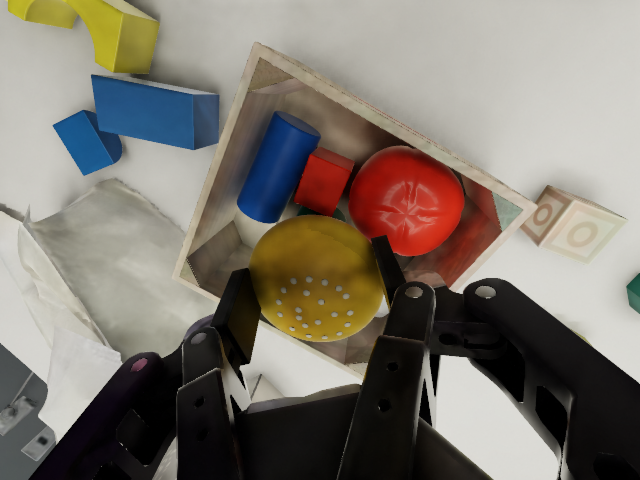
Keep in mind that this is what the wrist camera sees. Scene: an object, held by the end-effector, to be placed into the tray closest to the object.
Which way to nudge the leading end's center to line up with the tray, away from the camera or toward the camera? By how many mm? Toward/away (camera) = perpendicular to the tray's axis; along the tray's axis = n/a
14 mm toward
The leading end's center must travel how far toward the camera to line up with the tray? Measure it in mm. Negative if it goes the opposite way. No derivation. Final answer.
14
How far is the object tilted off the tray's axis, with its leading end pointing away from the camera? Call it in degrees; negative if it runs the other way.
0
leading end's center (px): x=317, y=275
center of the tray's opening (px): x=324, y=248
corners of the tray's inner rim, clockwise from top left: x=260, y=52, x=522, y=209, x=366, y=377, x=178, y=276
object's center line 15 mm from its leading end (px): x=311, y=292
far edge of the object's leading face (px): x=300, y=322
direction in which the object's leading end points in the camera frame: [0.18, -0.42, 0.89]
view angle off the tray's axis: 28 degrees
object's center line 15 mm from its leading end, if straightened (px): x=311, y=292
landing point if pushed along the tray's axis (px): x=318, y=271
